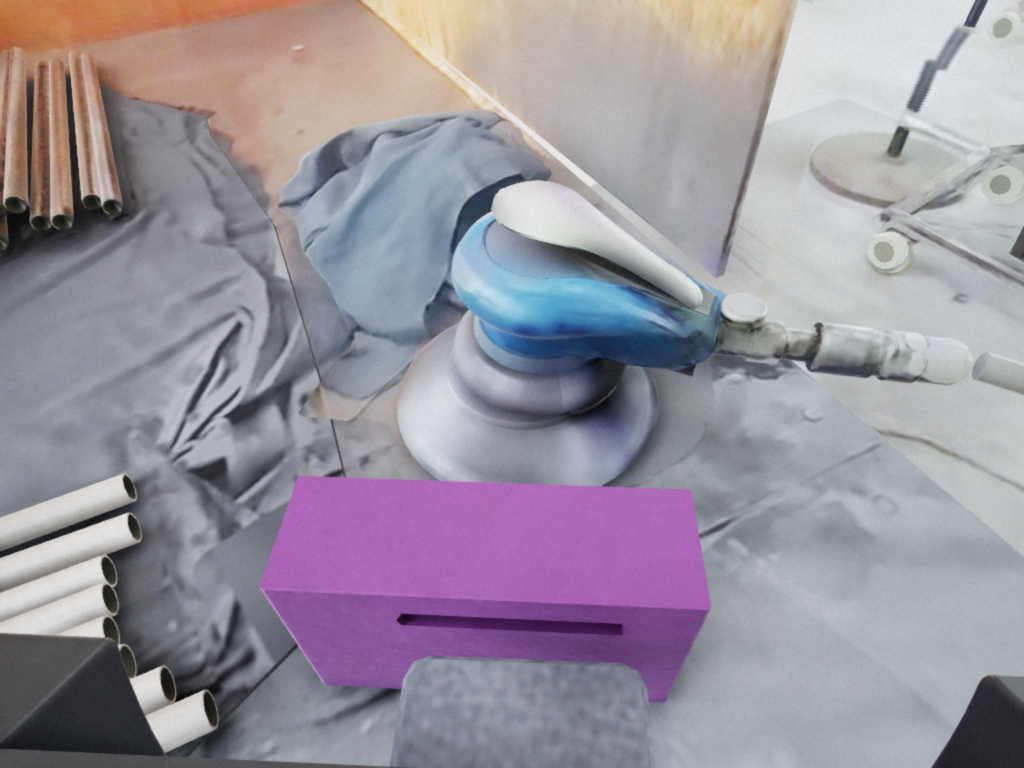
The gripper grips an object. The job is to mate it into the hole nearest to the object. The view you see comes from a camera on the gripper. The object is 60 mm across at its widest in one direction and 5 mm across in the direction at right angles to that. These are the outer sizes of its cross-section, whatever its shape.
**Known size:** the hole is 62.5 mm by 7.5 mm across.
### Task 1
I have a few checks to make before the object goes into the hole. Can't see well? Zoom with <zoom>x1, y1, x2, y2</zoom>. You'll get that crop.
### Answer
<zoom>230, 228, 770, 768</zoom>
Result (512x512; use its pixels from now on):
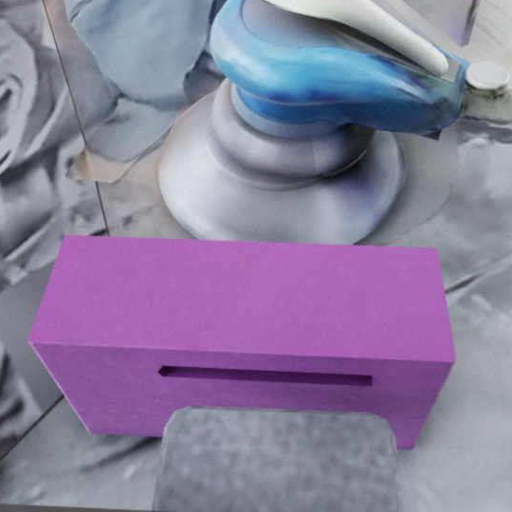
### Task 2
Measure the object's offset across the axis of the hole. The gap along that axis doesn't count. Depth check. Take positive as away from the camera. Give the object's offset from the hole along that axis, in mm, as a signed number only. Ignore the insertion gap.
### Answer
-3.7
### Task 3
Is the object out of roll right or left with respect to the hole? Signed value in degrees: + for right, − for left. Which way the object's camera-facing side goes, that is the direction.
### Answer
0
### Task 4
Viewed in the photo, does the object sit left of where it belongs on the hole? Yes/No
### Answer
No
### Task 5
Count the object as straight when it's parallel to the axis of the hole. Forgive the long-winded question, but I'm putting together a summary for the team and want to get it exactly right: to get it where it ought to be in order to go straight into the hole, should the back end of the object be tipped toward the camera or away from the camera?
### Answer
Away
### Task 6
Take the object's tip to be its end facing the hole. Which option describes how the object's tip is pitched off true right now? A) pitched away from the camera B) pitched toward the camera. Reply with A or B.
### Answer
A
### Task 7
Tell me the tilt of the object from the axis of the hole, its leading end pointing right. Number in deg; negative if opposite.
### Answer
-1
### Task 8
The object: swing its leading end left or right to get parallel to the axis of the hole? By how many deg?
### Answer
1° right
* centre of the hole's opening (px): (266, 376)
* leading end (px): (279, 408)
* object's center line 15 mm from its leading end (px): (278, 469)
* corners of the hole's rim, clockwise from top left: (155, 365), (378, 375), (375, 386), (159, 376)
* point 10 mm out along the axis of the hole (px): (264, 412)
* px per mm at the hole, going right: 3.5
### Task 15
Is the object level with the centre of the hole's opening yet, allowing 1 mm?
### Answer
no
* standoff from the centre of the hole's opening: 10.2 mm
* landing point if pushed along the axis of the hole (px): (281, 371)
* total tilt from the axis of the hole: 2°
